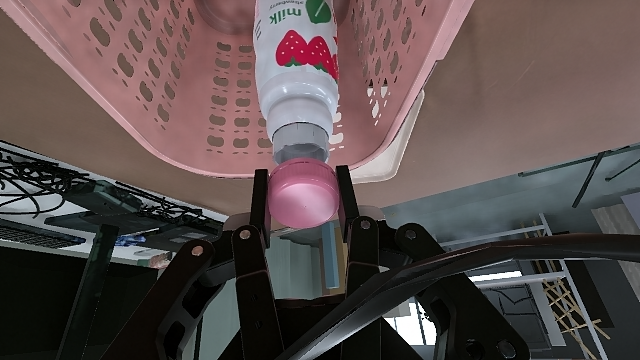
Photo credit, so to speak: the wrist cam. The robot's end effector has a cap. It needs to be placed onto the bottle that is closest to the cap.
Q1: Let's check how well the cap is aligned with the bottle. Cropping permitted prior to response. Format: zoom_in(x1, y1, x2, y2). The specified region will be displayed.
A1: zoom_in(230, 120, 360, 250)
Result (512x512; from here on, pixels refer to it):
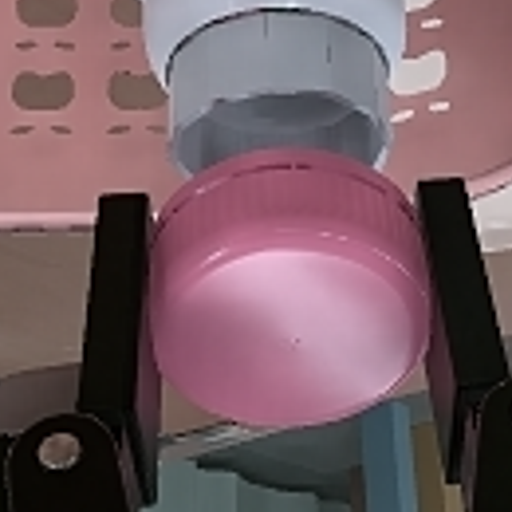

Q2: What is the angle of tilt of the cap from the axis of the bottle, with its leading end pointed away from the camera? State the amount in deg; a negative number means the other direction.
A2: 23
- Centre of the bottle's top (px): (281, 152)
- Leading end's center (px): (287, 259)
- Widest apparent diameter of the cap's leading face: 276 px
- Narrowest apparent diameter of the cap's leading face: 205 px
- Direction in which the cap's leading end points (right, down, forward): [-0.09, -0.65, 0.75]
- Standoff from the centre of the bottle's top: 18.2 mm
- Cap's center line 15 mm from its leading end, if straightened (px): (292, 356)
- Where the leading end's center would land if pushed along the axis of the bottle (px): (282, 151)
